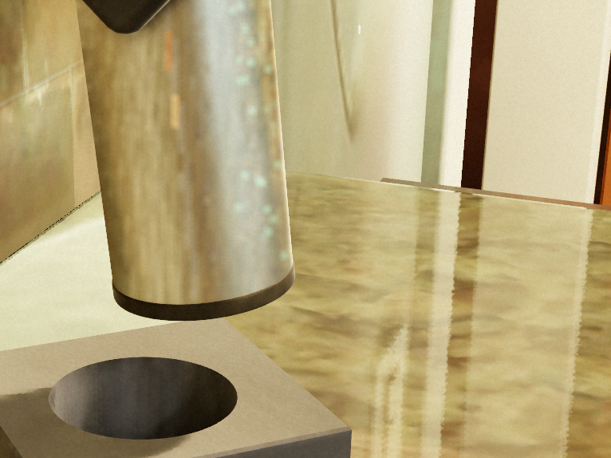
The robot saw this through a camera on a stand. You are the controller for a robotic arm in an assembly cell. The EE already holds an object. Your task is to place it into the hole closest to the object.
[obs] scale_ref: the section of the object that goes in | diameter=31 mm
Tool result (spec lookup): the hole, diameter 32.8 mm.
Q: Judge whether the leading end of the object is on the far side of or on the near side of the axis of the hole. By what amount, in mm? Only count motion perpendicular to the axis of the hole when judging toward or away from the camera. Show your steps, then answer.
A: Lower end at (204, 285), hole at (143, 395)
Gap along the axis ≈ 20.5 mm
Pushed straight in, it lands at (203, 394)
Its miss has a component of 1.2 px to the far side
Scale that way ≈ 2.5 px/mm
Offset = 1.2 / 2.5 = 0.5 mm
=> far side, 0.5 mm
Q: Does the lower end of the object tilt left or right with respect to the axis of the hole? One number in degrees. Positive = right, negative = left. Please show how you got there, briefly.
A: Lower end at (204, 285)
30 mm back along its center line: (184, 114)
If it were straight, that would be at (206, 114)
The difference has a component of 21.3 px left
At about 6.16 px/mm, that's 21.3 / 6.16 = 3.5 mm
Its tail end leans asin(3.5 / 30) = 7° that way, so its lower end points right
=> +7
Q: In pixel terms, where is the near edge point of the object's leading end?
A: (206, 320)
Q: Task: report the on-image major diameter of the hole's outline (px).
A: 188 px
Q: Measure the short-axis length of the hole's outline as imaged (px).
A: 82 px
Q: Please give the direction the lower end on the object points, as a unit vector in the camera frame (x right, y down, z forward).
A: [0.10, 0.92, 0.38]
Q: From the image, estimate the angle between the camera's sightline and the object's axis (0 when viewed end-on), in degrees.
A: 69 degrees
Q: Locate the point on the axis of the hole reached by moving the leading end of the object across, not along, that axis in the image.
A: (142, 286)
